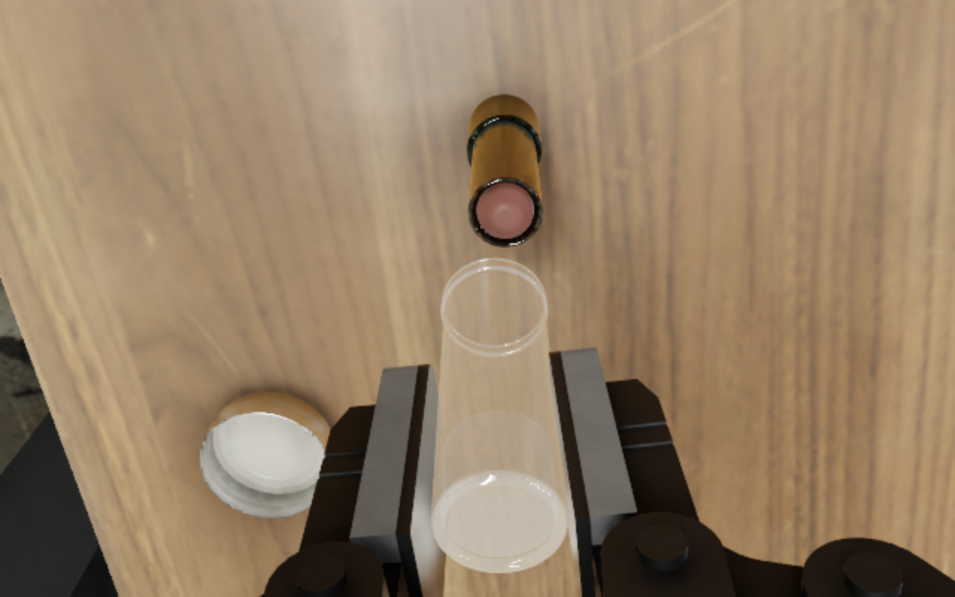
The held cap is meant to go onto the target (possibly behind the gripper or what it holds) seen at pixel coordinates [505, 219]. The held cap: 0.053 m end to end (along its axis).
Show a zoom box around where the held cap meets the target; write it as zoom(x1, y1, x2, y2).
zoom(330, 190, 640, 500)
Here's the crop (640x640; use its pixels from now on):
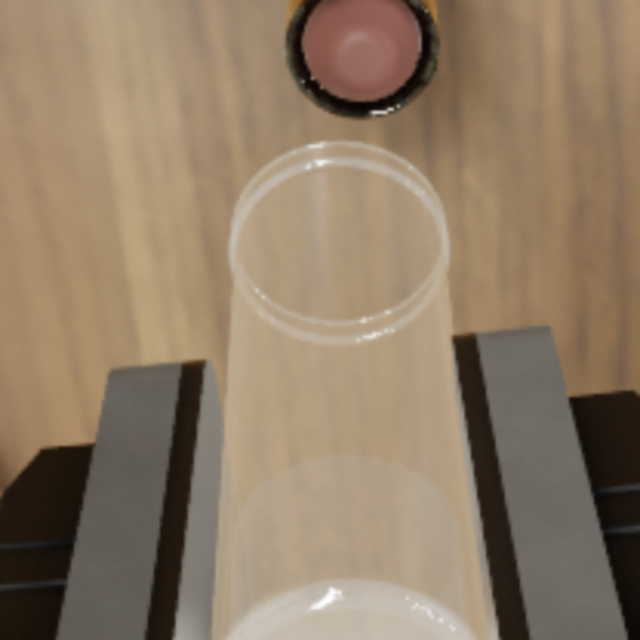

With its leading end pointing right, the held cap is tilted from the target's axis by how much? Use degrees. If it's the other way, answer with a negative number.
-1

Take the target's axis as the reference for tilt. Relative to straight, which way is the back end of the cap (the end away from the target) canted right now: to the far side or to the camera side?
Far side

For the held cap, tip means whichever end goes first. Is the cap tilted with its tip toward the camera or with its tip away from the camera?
It's tilted 5° with its tip toward the camera.

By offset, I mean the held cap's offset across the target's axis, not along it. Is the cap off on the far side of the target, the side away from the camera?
Yes

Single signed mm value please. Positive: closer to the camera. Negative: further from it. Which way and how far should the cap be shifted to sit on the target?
4
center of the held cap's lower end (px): (338, 234)
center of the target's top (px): (362, 61)
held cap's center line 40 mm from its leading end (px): (347, 555)
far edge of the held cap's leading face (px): (339, 323)
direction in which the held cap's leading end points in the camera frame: [0.00, -0.52, 0.85]
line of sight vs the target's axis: 22 degrees
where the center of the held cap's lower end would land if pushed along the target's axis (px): (339, 103)
